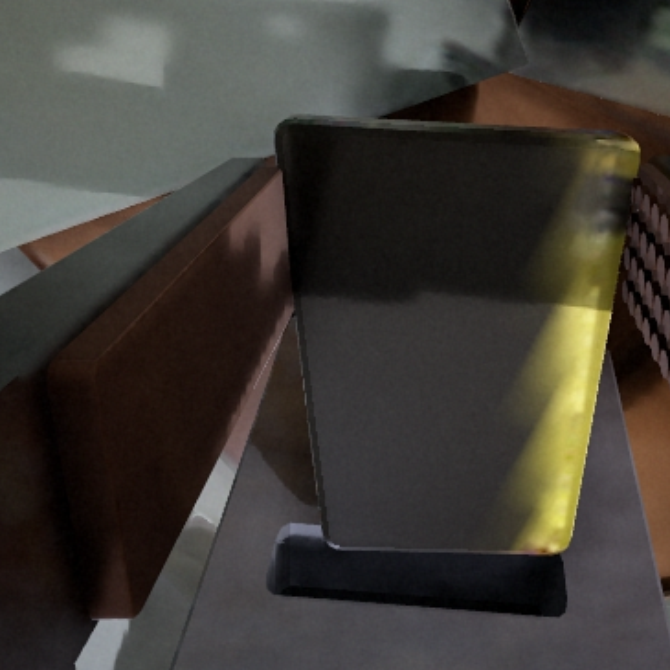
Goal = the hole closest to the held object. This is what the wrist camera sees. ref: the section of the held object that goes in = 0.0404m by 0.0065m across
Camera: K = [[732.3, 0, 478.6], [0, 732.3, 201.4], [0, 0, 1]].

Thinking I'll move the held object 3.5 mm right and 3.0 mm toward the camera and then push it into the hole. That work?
Not yet. That move goes the wrong way. Swing the held object's tail end 7° right and 14° toward the camera, pivoting on its leading end. Shift the held object 3.5 mm left and 3.0 mm toward the camera. Then push it straight in.

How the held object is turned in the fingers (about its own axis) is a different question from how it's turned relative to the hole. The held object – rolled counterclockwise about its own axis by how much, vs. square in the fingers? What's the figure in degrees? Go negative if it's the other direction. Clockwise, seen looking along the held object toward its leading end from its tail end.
0
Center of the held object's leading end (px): [447, 542]
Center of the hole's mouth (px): [420, 568]
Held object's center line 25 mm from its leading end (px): [451, 402]
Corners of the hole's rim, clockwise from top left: [279, 522], [561, 545], [569, 618], [260, 594]
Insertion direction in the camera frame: [-0.14, 0.85, 0.51]
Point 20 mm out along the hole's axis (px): [433, 485]
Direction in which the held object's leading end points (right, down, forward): [-0.04, 0.96, 0.29]
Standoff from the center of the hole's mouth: 3.2 mm
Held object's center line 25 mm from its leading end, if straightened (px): [467, 433]
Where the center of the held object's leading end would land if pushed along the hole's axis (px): [445, 555]
